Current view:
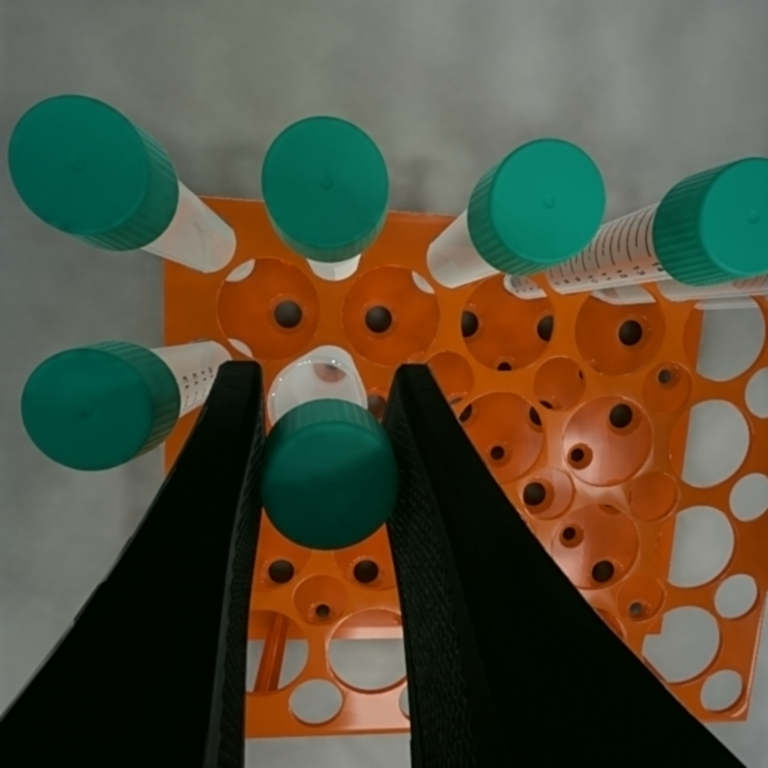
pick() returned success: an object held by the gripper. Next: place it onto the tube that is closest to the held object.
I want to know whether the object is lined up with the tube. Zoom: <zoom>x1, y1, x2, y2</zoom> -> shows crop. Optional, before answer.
<zoom>200, 310, 530, 640</zoom>
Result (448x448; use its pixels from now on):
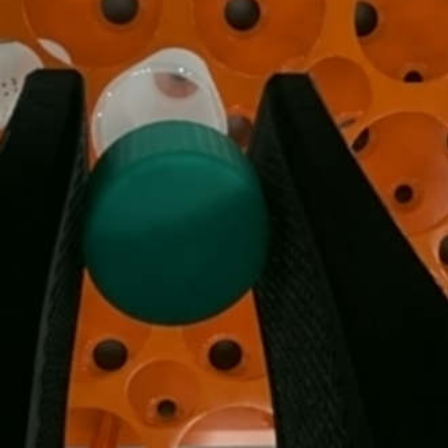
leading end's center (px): [173, 204]
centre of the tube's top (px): [160, 129]
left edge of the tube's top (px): [90, 130]
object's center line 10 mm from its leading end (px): [178, 238]
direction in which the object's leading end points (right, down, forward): [-0.18, -0.20, 0.96]
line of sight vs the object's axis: 21°

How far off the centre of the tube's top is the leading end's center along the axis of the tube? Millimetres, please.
Can't tell exactly from nearly end-on: probably 0 to 6 mm. A side view would settle it.
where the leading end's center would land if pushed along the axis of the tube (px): [173, 200]
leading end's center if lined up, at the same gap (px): [159, 132]
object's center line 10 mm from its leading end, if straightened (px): [170, 231]

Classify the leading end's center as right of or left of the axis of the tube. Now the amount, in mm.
1.5 mm right

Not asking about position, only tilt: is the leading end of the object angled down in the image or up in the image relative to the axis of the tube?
up

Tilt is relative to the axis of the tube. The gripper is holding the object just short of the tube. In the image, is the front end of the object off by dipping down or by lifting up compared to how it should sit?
up

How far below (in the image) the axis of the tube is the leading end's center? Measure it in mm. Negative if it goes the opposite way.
8.9

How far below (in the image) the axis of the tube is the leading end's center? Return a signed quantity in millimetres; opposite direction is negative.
8.9

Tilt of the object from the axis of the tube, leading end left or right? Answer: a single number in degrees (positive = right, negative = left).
-5

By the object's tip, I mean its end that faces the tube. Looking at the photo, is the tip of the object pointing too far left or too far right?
It's pointing too far left.
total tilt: 7°
